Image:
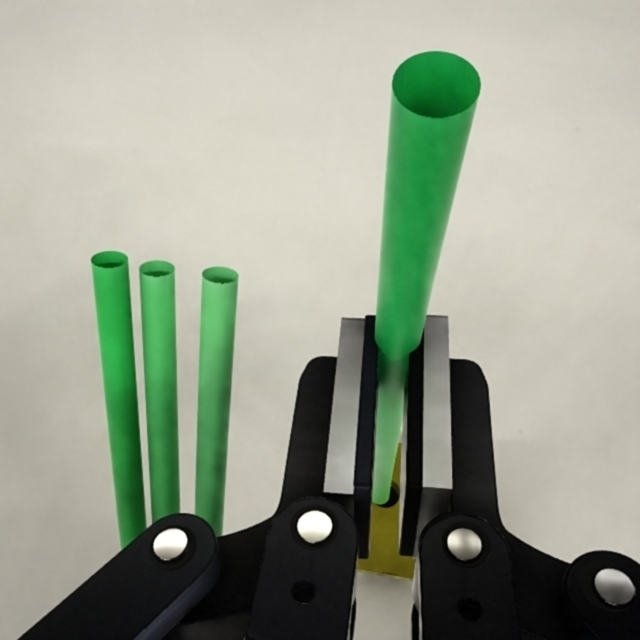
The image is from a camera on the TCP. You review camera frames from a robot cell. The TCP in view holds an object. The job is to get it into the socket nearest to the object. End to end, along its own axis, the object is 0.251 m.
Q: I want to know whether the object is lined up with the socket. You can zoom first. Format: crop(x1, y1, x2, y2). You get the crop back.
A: crop(310, 460, 410, 560)
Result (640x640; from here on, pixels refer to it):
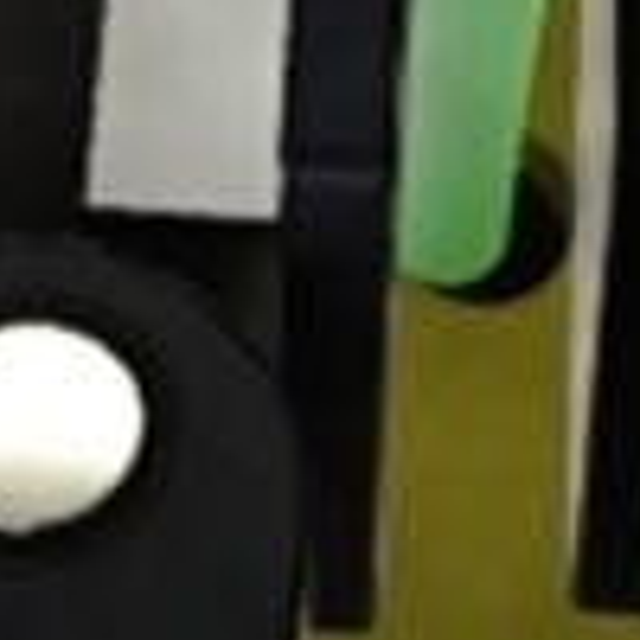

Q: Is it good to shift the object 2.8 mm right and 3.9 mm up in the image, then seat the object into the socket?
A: Yes. It's already straight, so go ahead.

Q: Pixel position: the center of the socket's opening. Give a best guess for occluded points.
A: (480, 210)

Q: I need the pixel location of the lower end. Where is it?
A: (444, 224)

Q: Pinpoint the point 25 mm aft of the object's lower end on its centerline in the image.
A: (453, 162)

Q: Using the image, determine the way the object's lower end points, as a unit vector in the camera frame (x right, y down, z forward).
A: [0.06, 0.37, 0.93]

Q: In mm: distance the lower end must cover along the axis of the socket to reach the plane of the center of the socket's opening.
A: Unclear from nearly end-on: probably 14 to 48 mm. A look from the side would settle it.

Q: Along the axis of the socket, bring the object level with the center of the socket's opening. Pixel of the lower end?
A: (441, 268)
